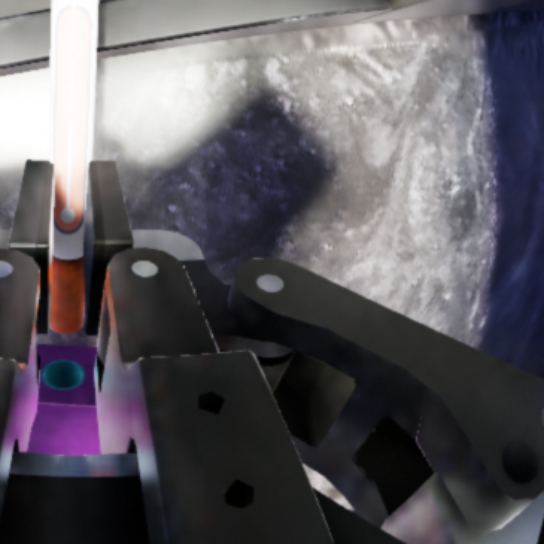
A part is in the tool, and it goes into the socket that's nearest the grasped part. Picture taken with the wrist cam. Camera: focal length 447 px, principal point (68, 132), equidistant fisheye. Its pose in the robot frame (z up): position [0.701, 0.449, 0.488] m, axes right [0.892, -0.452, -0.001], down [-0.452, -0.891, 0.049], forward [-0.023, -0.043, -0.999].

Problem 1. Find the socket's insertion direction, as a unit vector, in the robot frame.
[-0.45, -0.87, -0.20]
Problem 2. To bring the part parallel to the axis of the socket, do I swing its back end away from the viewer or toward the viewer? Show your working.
Leading end at (65, 322)
50 mm back along its center line: (70, 149)
If it were straight, that would be at (66, 147)
The difference has a component of 1.8 px toward the viewer
At about 1.23 px/mm, that's 1.8 / 1.23 = 1.5 mm
Its back end leans asin(1.5 / 50) = 2° that way, so its leading end points away from the viewer
Answer: away
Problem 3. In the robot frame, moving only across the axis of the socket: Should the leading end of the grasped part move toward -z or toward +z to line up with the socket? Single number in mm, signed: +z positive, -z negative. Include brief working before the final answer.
Move to the right ≈ -0.5 mm, along [0.89, -0.46, -0.01]
Move away from the viewer ≈ 0.3 mm, along [0.09, 0.18, -0.98]
z: -0.5 × -0.01 + 0.3 × -0.98 = -0.3 mm
Answer: -0.3
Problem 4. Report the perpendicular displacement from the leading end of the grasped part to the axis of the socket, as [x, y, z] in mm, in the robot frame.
[-0.4, 0.3, -0.3]
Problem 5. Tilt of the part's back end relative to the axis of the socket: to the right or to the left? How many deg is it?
1° right
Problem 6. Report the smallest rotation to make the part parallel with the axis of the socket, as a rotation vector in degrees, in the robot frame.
[-2, 1, 1]
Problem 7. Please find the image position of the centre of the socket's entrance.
(63, 374)
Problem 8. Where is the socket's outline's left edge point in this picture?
(43, 374)
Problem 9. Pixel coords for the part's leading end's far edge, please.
(65, 311)
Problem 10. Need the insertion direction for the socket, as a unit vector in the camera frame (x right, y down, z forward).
[-0.01, 0.97, 0.25]
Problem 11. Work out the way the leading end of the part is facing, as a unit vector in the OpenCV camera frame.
[-0.03, 0.96, 0.28]
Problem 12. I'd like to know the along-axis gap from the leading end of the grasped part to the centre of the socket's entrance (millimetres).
21.0
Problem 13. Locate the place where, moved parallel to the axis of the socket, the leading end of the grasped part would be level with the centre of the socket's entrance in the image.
(64, 375)
